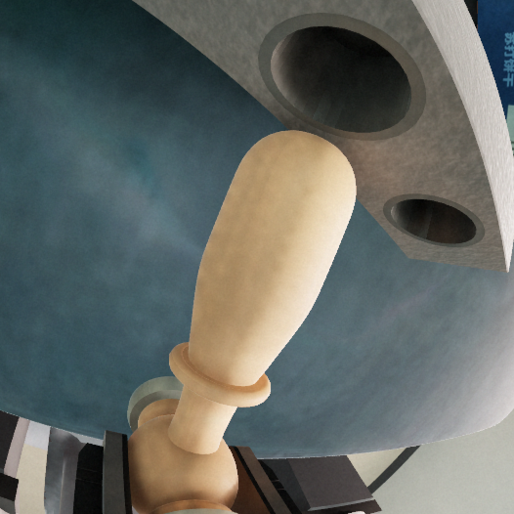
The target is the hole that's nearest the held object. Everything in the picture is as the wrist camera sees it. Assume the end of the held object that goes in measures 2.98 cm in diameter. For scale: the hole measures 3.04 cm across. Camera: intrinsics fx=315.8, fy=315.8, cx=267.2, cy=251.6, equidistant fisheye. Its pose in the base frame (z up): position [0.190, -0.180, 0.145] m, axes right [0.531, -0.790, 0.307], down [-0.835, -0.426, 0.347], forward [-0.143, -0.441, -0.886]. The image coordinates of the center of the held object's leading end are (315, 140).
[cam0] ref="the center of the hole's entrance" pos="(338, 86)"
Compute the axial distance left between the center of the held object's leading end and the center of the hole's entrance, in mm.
3.4 mm
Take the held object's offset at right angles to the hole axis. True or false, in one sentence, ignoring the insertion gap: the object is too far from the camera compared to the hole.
True, it is too far from the camera.
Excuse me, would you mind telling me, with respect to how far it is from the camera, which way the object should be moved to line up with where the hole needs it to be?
Nearer the camera
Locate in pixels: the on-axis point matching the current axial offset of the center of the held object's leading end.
(334, 96)
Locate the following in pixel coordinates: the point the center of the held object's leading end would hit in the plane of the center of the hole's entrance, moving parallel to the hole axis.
(319, 130)
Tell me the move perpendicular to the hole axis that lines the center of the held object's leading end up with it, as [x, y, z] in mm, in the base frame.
[6.0, 8.4, 15.6]
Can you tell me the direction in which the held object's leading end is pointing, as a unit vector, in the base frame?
[0.98, 0.11, -0.18]
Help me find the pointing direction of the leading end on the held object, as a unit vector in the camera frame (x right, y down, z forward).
[0.38, -0.92, -0.03]
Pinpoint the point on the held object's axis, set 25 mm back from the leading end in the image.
(278, 231)
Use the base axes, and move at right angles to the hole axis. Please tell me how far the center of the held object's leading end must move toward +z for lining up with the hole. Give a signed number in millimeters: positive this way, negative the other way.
+15.6
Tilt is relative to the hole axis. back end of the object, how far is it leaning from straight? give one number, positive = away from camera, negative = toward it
+12°
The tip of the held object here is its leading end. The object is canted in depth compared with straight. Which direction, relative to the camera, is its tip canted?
Toward the camera
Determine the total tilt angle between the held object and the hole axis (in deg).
12°
